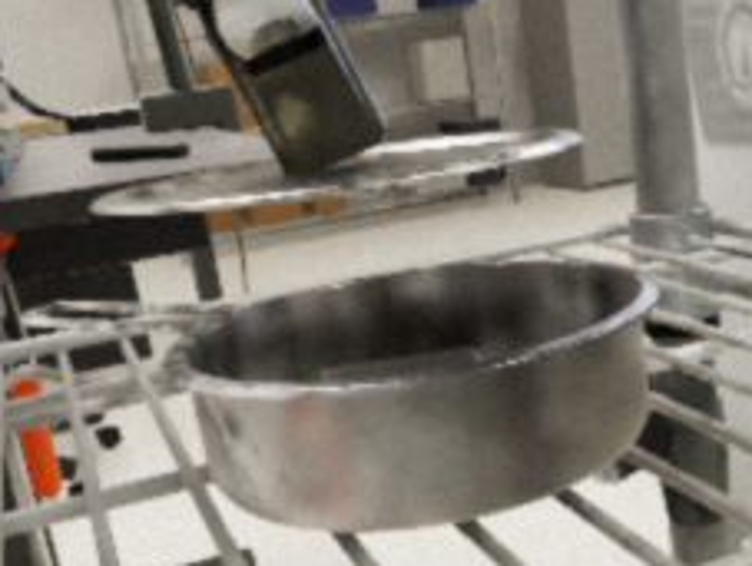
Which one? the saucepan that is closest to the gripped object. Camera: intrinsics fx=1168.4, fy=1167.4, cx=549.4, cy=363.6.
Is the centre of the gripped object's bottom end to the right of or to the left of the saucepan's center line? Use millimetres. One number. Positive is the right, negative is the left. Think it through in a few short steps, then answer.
Lower end at x=345, y=176, saucepan at x=414, y=310
Gap along the axis ≈ 27.0 mm
Pushed straight on, it lands at x=366, y=302
Its miss has a component of 45.8 px to the left
Scale that way ≈ 4.85 px/mm
Offset = 45.8 / 4.85 = 9.4 mm
Answer: -9.4
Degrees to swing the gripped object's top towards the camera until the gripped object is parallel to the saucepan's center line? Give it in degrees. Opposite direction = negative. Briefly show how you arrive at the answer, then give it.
If it were straight, the gripped object would be seen about 84° from end-on
It's seen about 86° from end-on
Its top leans 86 - 84 = 2° further from the camera, so its lower end points nearer to the camera
Answer: 2
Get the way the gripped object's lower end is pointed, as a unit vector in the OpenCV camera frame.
[0.13, 0.96, 0.26]
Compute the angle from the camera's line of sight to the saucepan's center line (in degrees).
77 deg
